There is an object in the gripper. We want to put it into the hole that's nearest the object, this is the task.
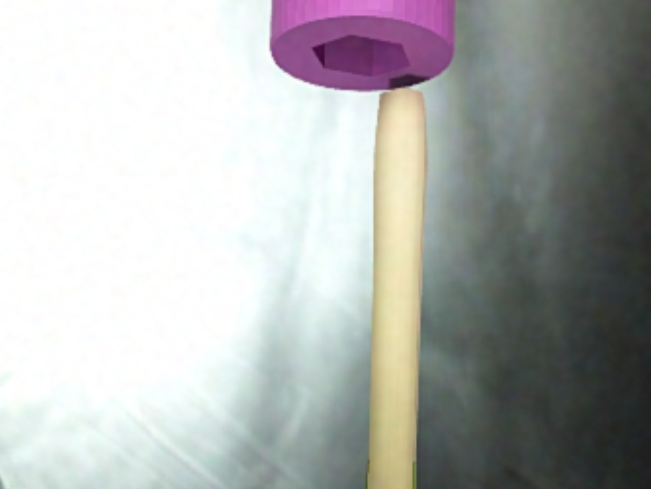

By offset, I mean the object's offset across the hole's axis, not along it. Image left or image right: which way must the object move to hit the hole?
Image left

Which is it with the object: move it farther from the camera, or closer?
Move it closer to the camera, 5 mm.

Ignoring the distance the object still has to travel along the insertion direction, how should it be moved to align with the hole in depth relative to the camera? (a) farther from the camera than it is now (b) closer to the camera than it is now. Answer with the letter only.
b

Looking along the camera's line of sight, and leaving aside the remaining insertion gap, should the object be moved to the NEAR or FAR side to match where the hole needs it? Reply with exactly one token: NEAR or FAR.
NEAR
